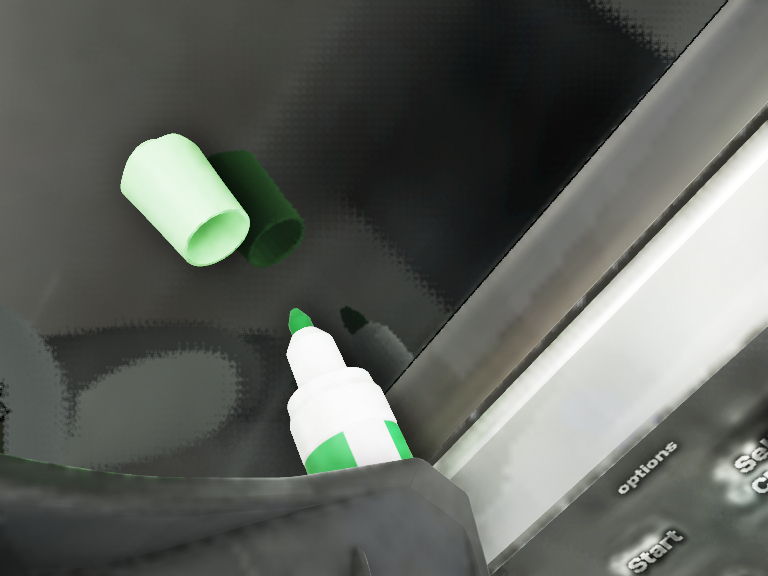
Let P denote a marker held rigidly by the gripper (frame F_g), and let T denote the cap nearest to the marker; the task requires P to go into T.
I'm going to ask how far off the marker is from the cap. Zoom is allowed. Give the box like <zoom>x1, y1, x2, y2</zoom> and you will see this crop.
<zoom>130, 160, 450, 480</zoom>
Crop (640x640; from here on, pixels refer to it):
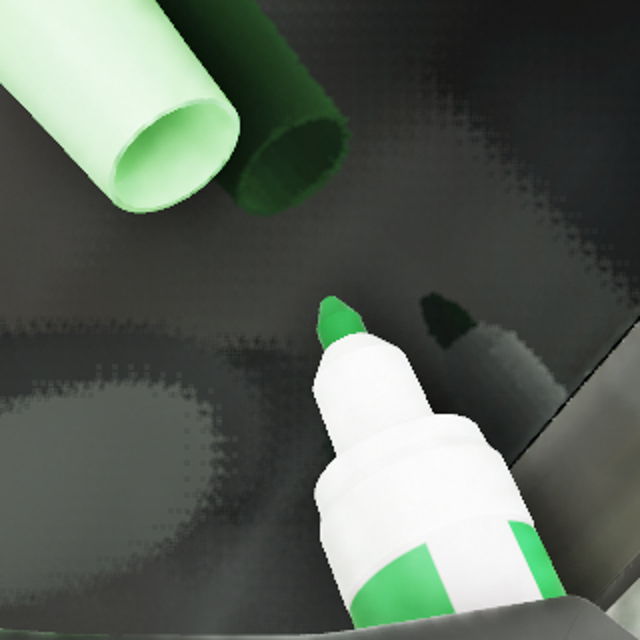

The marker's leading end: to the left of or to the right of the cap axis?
Right

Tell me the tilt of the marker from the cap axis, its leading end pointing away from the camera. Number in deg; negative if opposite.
8

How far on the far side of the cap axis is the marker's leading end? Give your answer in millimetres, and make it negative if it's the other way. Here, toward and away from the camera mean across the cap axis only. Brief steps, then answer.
Leading end at (328, 300), cap at (175, 156)
Gap along the axis ≈ 23.8 mm
Pushed straight in, it lands at (194, 141)
Its miss has a component of 0.8 px nearer to the camera
Scale that way ≈ 5.53 px/mm
Offset = 0.8 / 5.53 = 0.1 mm
Answer: -0.1

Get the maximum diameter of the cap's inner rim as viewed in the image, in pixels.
139 px

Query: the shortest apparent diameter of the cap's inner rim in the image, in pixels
78 px

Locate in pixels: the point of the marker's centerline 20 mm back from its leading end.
(402, 473)

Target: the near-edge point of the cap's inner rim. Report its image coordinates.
(148, 125)

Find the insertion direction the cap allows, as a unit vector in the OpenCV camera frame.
[-0.63, -0.68, 0.38]

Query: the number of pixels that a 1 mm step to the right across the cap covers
9.8

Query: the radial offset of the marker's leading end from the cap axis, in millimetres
2.5 mm
